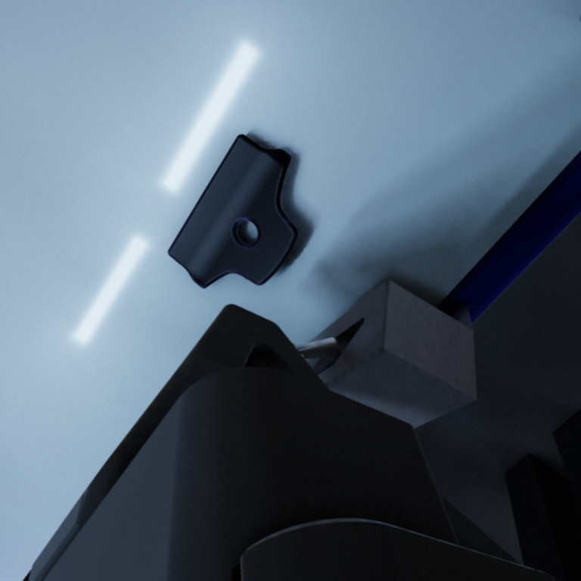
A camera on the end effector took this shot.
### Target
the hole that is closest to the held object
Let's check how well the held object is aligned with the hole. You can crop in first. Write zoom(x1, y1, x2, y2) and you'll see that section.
zoom(210, 280, 410, 480)
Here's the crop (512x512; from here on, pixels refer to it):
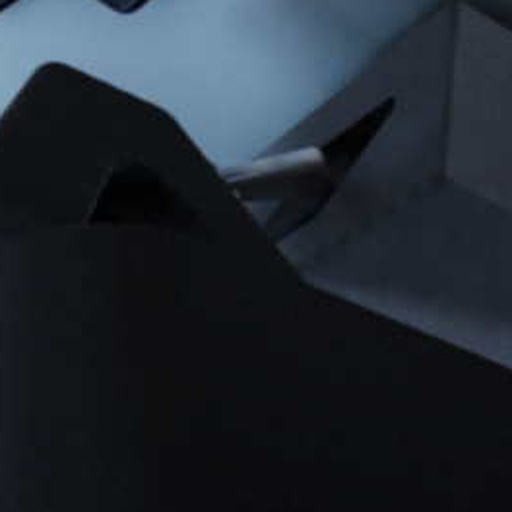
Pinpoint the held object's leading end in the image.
[275, 246]
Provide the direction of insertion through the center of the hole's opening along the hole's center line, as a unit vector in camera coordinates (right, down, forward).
[0.84, 0.46, 0.29]
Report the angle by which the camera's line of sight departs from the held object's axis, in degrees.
68°
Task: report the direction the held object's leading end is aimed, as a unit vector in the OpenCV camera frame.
[0.83, 0.49, 0.26]
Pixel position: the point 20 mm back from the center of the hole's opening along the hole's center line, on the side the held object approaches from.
[143, 92]
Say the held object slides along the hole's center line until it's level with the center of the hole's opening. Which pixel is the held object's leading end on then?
[281, 249]
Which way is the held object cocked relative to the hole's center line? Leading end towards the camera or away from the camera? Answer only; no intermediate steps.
towards
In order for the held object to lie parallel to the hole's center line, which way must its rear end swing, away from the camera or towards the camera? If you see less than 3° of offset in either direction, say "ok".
ok
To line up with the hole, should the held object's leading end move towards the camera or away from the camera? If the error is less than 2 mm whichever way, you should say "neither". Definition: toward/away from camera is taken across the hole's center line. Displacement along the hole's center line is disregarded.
neither
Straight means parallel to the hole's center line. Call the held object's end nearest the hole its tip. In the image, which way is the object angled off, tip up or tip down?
Tip down
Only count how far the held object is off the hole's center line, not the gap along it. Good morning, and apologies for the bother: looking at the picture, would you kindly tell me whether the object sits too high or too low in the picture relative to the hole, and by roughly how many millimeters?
Too low, by 7.4 mm
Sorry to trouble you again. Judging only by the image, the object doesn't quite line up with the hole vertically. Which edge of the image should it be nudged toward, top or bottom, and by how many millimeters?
Top, 7.4 mm
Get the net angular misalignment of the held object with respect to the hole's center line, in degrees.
3°
